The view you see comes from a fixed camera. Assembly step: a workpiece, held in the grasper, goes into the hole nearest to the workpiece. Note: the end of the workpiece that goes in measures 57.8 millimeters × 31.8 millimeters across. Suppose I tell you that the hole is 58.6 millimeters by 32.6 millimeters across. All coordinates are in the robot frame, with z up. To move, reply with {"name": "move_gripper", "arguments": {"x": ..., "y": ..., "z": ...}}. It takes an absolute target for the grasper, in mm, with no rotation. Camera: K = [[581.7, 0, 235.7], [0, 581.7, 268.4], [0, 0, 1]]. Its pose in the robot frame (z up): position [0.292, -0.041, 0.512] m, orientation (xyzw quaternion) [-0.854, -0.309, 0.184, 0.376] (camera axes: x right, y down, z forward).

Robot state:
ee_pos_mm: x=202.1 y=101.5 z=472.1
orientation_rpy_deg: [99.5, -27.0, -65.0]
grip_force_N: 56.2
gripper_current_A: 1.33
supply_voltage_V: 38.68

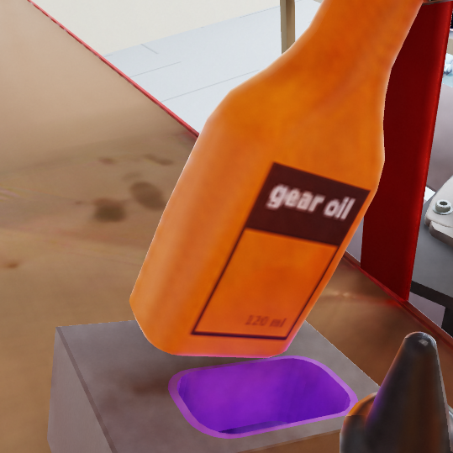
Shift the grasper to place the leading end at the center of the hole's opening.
{"name": "move_gripper", "arguments": {"x": 225.6, "y": 102.7, "z": 457.2}}
